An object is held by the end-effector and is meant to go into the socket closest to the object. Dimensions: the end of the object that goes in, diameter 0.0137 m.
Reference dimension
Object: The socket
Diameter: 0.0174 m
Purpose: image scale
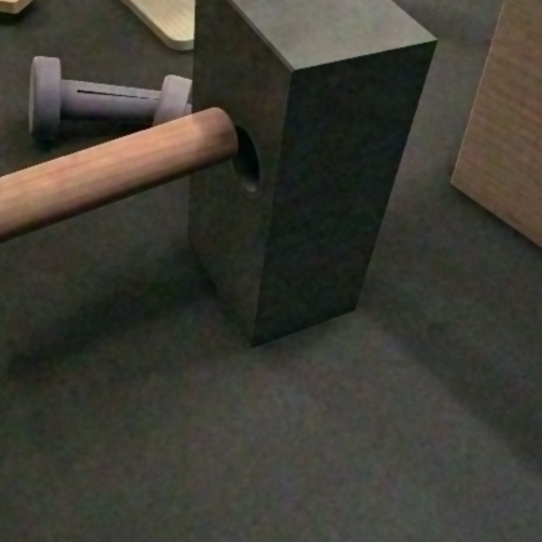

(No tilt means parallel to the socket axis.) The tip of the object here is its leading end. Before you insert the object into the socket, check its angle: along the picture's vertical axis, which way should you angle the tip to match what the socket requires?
Down

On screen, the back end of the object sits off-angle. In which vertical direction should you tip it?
Up

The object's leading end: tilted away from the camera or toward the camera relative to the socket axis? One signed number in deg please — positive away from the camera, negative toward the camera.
1

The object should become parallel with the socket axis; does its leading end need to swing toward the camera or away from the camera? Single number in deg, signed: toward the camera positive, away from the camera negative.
1

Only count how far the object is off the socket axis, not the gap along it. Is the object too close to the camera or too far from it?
Too close
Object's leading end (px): (227, 132)
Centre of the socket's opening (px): (244, 159)
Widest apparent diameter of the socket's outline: 67 px
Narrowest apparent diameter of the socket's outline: 26 px
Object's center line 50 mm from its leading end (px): (31, 199)
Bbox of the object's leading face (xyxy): [214, 105, 241, 157]
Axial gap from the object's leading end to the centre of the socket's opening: 5 mm
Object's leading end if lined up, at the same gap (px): (226, 163)
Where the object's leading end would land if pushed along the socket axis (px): (245, 127)
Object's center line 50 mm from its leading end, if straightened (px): (24, 180)
